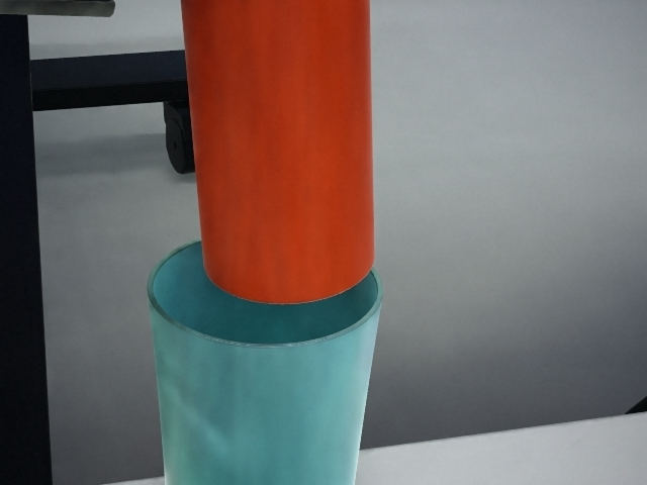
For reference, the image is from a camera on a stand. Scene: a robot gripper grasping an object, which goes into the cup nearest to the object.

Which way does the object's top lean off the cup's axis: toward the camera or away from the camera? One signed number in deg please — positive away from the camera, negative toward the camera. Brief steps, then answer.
If it were straight, the object would be seen about 61° from end-on
It's seen about 60° from end-on
Its top leans 61 - 60 = 1° toward the camera, so its leading end points away from the camera
=> -1

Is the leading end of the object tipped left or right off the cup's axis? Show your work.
Leading end at [289, 261]
50 mm back along its center line: [276, 27]
If it were straight, that would be at [297, 26]
The difference has a component of 20.2 px left
At about 5.41 px/mm, that's 20.2 / 5.41 = 3.7 mm
Its top leans asin(3.7 / 50) = 4° that way, so its leading end points right
=> right

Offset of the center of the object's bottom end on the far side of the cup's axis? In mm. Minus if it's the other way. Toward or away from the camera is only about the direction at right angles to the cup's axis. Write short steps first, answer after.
Leading end at [289, 261], cup at [265, 284]
Gap along the axis ≈ 5.4 mm
Pushed straight in, it lands at [288, 285]
Its miss has a component of 0.3 px toward the camera
Scale that way ≈ 2.49 px/mm
Offset = 0.3 / 2.49 = 0.1 mm
=> -0.1

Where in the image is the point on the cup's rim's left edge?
[152, 281]

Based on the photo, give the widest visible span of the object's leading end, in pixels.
170 px

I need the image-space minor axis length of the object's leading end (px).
85 px

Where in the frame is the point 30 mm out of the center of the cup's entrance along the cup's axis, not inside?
[268, 149]

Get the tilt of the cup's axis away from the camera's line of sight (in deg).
60°

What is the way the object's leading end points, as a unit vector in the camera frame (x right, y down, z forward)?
[0.04, 0.87, 0.49]
